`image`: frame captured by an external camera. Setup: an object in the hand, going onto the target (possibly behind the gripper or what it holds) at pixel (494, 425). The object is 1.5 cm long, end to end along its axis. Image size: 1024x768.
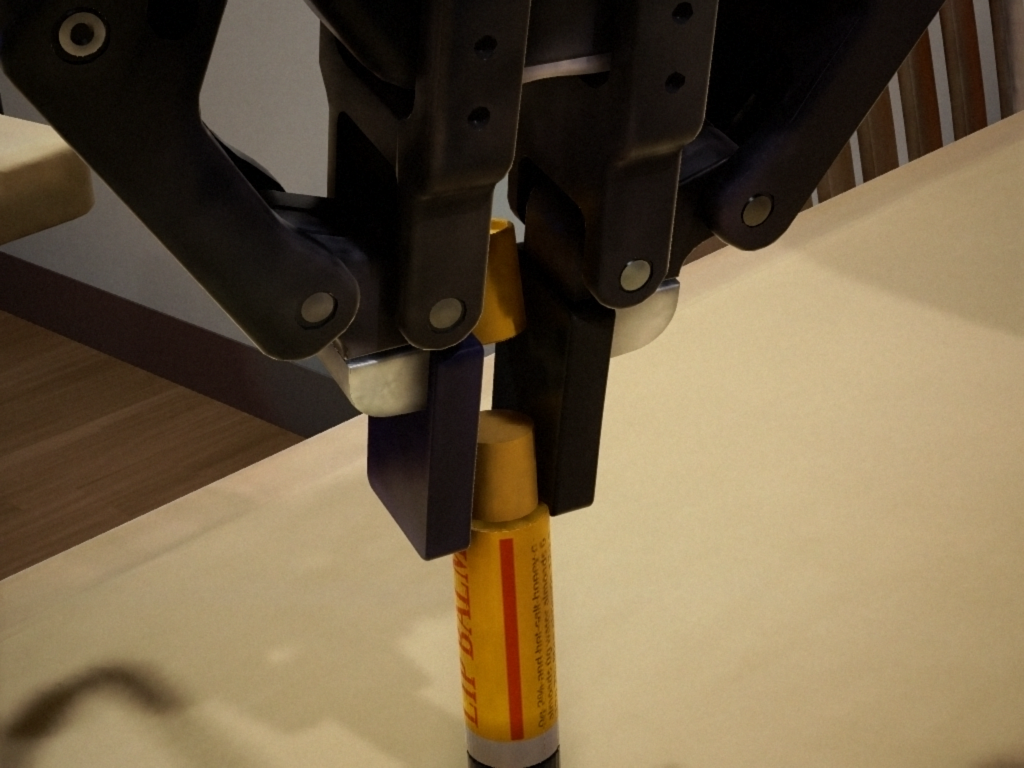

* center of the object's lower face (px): [474, 333]
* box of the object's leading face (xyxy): [421, 319, 527, 349]
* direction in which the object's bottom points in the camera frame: [0.12, 0.95, 0.28]
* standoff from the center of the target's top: 13.6 mm
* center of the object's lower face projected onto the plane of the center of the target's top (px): [479, 419]
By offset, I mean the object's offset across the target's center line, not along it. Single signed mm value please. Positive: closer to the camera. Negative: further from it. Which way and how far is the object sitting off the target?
-2.5
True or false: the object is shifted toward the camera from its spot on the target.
False
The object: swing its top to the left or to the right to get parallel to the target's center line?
right
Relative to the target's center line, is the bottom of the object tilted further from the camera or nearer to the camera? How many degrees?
8° nearer
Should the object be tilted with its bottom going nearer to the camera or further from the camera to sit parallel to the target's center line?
further
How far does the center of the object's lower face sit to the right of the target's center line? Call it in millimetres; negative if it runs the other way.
-2.1
